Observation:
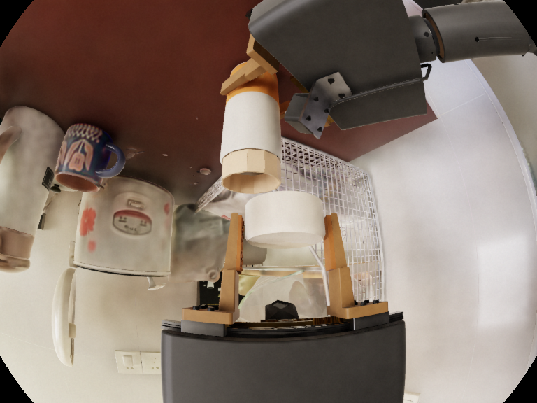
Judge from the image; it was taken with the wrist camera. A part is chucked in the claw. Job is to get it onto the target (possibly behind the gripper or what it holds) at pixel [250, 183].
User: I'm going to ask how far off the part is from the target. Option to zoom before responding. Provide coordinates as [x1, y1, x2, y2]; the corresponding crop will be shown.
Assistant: [190, 80, 430, 320]
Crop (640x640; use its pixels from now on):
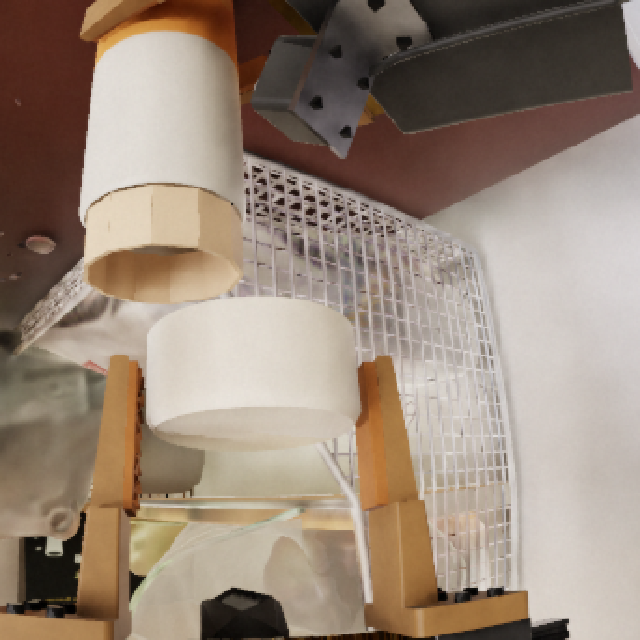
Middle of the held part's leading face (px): (250, 341)
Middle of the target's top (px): (162, 277)
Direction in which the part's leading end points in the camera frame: [-0.01, -0.92, 0.40]
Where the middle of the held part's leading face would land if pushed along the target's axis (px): (246, 250)
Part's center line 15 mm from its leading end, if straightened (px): (253, 400)
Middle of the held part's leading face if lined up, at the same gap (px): (161, 360)

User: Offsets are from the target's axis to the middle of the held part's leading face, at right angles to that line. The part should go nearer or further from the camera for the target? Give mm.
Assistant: Further, 18.4 mm.

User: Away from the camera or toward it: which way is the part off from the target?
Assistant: toward

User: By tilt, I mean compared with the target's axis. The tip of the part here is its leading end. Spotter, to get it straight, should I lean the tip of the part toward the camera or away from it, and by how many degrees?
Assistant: Toward the camera, 6°

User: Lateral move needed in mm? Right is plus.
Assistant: -23.7 mm

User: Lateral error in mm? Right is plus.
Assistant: 23.7 mm
